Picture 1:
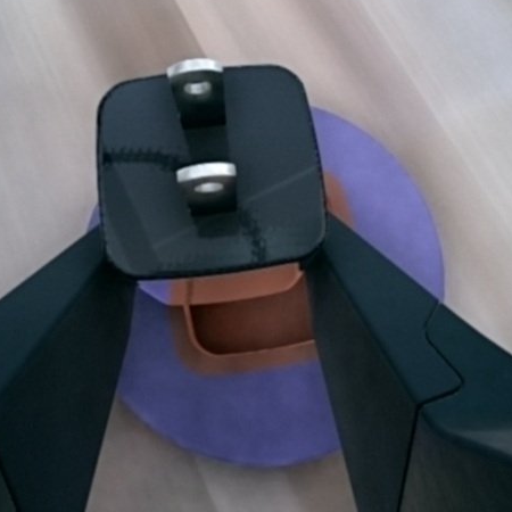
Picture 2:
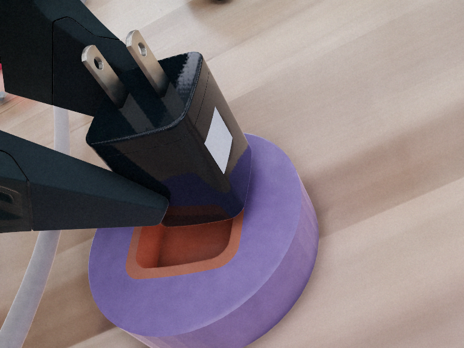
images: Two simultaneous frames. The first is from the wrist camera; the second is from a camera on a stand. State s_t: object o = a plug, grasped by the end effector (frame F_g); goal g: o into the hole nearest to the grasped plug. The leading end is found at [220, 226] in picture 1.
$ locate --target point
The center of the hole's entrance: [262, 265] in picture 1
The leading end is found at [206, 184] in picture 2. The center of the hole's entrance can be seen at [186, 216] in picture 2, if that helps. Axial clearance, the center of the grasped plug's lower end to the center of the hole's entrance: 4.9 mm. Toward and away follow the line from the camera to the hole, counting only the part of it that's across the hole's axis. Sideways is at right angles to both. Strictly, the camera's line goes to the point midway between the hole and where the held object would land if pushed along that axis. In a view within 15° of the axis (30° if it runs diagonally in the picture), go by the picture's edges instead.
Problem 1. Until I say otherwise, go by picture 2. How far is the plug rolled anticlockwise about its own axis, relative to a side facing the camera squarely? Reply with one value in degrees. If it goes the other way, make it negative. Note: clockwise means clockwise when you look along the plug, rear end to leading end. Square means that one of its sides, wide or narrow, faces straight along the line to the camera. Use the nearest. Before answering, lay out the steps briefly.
Across its leading end, its midline runs from [165, 191] to [250, 177]
Square to the camera, that would run from [167, 212] to [245, 157]
So it's rolled about 36° clockwise
Final answer: -36
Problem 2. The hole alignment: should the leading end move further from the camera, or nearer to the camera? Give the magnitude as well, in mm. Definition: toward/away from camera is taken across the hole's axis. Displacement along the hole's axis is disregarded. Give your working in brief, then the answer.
Leading end at [206, 184], hole at [186, 216]
Gap along the axis ≈ 4.9 mm
Pushed straight in, it lands at [213, 193]
Its miss has a component of 1.2 px further from the camera
Scale that way ≈ 2.1 px/mm
Offset = 1.2 / 2.1 = 0.6 mm
Final answer: Nearer, 0.6 mm
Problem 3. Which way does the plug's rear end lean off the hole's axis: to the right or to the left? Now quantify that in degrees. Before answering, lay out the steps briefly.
Leading end at [206, 184]
50 mm back along its center line: [117, 57]
If it were straight, that would be at [113, 58]
The difference has a component of 3.9 px to the right
At about 4.18 px/mm, that's 3.9 / 4.18 = 0.9 mm
Its rear end leans asin(0.9 / 50) = 1° that way, so its leading end points to the left
Final answer: Right, 1 degree
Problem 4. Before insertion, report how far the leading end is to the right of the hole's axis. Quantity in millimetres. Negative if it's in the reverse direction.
+11.4
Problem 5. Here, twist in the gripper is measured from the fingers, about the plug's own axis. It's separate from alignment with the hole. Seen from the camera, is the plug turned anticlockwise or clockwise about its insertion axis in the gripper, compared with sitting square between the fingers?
Anticlockwise
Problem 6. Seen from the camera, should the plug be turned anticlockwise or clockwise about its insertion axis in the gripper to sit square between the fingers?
Clockwise
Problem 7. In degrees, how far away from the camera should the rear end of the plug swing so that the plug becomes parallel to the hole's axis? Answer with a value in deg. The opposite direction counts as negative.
+1
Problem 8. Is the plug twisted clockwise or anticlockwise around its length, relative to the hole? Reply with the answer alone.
Clockwise
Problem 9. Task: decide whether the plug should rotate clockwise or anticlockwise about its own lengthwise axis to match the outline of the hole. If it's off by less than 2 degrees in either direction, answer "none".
Anticlockwise
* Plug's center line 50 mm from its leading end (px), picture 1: [202, 131]
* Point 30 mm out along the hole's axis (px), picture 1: [269, 240]
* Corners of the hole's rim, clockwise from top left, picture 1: [169, 200], [327, 175], [361, 334], [190, 364]
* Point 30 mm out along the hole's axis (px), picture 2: [134, 156]
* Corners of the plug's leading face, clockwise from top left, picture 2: [175, 156], [255, 141], [245, 220], [154, 231]
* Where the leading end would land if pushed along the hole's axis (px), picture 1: [220, 230]
